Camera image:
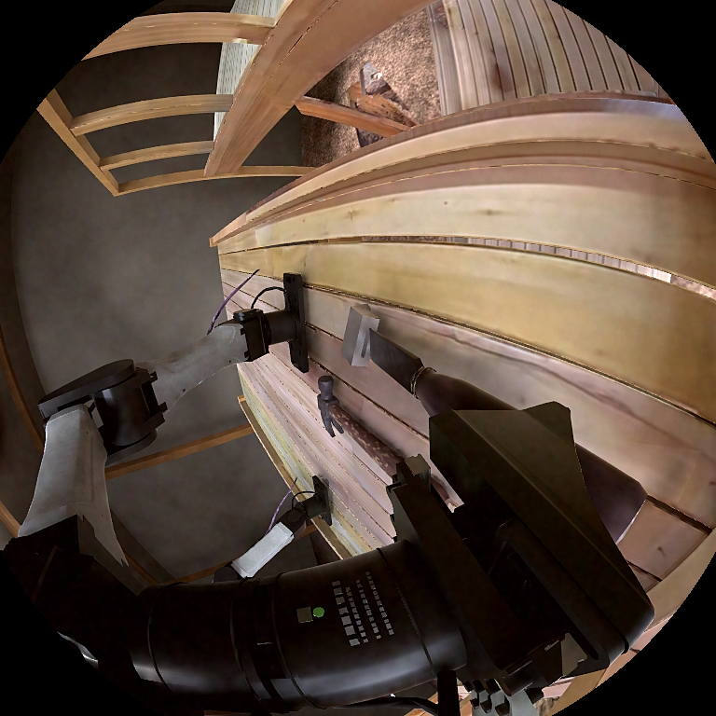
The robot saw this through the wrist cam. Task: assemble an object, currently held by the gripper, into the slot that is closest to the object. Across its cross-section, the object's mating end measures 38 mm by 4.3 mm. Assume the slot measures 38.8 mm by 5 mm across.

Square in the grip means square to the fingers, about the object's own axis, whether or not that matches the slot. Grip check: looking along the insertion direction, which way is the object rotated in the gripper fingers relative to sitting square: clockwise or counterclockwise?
Clockwise
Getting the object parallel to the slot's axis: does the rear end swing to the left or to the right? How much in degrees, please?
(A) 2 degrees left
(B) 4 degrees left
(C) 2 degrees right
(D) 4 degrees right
A
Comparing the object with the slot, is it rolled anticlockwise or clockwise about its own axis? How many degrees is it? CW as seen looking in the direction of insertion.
anticlockwise, 15 degrees
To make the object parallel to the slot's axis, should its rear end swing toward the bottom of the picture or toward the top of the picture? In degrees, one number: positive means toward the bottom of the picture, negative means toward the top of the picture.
4
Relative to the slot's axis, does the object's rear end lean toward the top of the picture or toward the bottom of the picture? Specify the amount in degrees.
up, 4 degrees
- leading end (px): [370, 343]
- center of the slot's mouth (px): [365, 343]
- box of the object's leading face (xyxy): [369, 328, 371, 358]
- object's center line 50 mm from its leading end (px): [388, 356]
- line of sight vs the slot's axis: 28 degrees
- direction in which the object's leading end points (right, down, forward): [-0.33, -0.31, 0.89]
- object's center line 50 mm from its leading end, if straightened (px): [386, 360]
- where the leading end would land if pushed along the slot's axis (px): [369, 342]
